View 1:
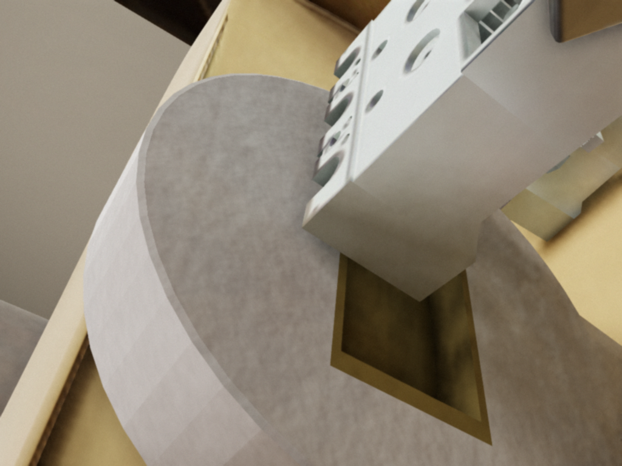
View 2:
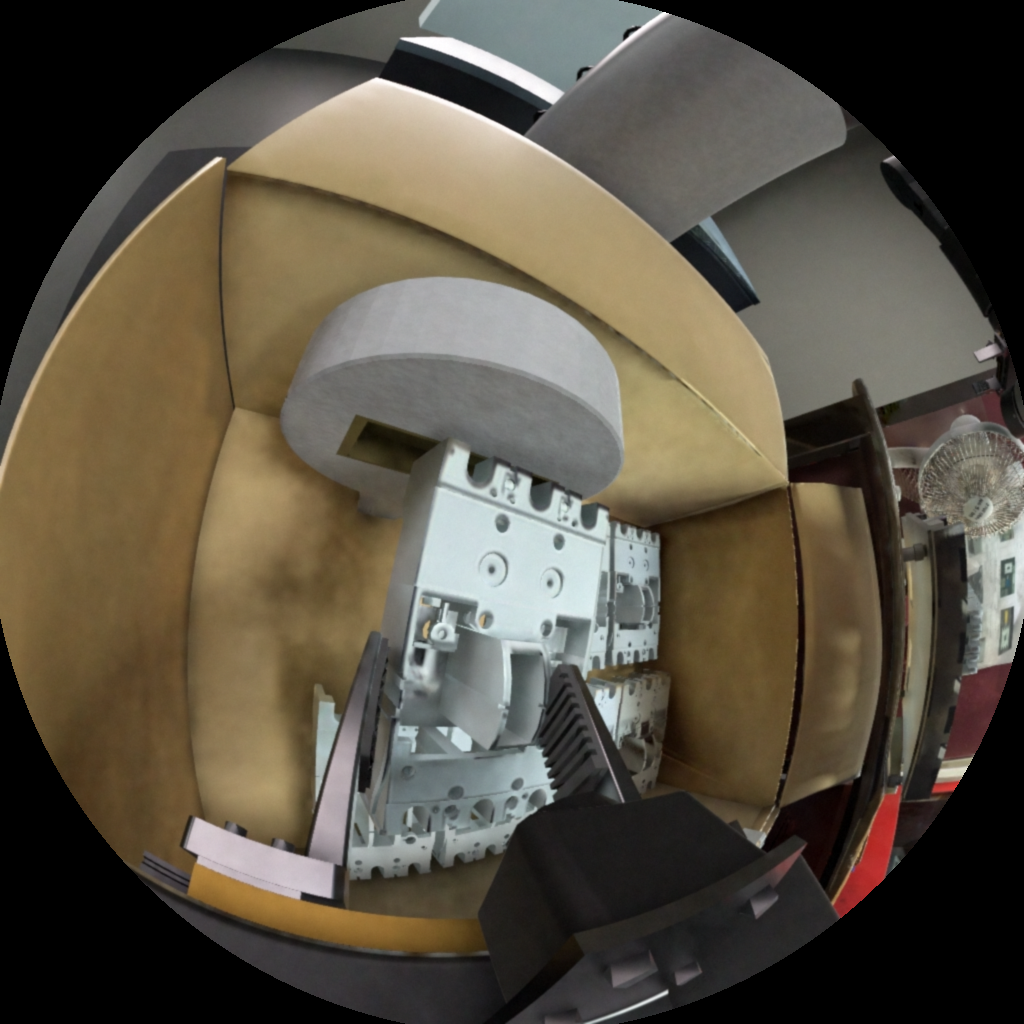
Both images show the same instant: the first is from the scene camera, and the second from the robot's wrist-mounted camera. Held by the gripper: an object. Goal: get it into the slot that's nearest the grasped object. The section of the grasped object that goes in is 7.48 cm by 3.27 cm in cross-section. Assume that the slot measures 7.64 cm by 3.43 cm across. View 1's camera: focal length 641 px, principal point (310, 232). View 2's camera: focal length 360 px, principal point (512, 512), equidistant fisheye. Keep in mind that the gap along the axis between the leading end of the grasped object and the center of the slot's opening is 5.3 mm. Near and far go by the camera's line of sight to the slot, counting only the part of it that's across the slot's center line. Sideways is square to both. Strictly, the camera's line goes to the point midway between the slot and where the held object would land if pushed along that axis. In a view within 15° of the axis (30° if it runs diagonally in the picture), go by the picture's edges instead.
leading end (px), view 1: (372, 165)
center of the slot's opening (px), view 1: (408, 261)
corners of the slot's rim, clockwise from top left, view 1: (355, 146), (451, 204), (481, 422), (341, 350)
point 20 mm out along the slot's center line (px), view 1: (463, 207)
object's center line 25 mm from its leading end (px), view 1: (439, 100)
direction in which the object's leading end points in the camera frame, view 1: [-0.58, 0.55, 0.59]
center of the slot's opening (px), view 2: (447, 467)
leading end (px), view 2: (515, 485)
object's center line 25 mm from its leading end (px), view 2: (504, 547)
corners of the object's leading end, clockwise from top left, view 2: (413, 462), (449, 436), (609, 507), (557, 516)
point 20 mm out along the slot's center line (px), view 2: (441, 515)
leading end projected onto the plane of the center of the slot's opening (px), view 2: (516, 472)
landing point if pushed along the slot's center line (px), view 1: (360, 179)
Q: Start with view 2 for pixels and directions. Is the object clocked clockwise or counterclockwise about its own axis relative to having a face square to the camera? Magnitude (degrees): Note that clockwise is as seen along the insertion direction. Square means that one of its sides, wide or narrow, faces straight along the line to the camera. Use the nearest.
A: 33 degrees clockwise
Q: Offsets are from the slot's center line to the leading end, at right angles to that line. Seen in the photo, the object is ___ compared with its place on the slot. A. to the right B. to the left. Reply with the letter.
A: A
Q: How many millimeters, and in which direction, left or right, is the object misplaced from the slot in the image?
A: 27.4 mm, right
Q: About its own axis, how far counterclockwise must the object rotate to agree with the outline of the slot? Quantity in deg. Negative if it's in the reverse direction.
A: -1
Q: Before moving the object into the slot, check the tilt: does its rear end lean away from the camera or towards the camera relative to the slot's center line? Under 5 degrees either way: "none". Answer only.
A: none
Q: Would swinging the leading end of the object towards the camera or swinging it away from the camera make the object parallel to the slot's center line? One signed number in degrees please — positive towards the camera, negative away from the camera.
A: -1
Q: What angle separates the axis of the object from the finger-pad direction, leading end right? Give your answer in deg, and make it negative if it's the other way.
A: -1
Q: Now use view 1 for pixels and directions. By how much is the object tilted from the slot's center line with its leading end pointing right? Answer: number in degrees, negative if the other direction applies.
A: -5
